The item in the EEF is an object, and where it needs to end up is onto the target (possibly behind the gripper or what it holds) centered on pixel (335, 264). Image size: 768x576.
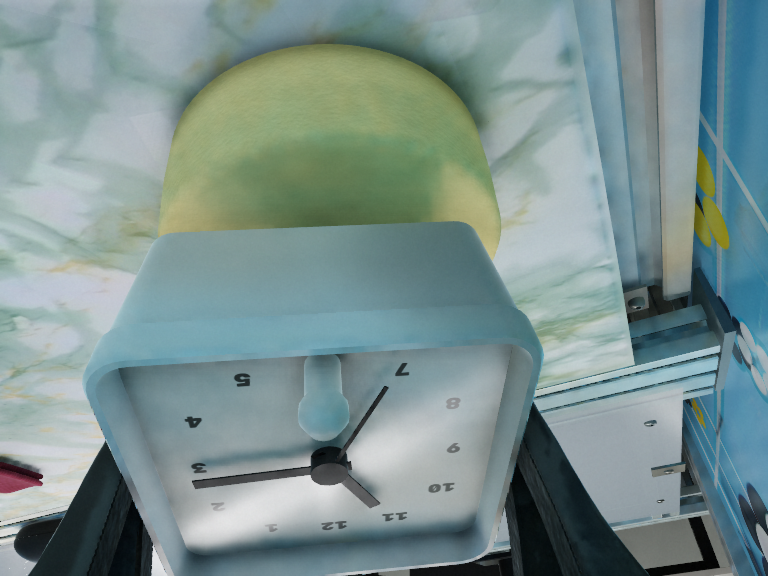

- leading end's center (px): [325, 345]
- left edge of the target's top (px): [165, 272]
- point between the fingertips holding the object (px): [327, 415]
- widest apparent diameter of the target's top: 340 px
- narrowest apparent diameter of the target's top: 204 px
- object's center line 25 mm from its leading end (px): [327, 418]
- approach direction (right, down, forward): [-0.10, -0.83, 0.54]
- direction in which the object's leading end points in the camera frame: [-0.11, -0.61, 0.79]
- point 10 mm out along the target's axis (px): [337, 292]
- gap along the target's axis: 29.1 mm
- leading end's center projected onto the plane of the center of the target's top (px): [321, 258]
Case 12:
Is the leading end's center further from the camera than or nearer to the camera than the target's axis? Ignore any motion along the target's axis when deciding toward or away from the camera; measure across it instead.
nearer
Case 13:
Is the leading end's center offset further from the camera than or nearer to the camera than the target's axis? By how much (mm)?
nearer, 3.4 mm
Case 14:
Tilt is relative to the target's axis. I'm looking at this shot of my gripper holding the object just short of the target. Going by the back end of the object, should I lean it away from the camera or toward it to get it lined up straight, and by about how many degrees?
Away from the camera, 19.0°
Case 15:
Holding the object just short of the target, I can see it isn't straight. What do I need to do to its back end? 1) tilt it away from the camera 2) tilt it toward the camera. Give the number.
1
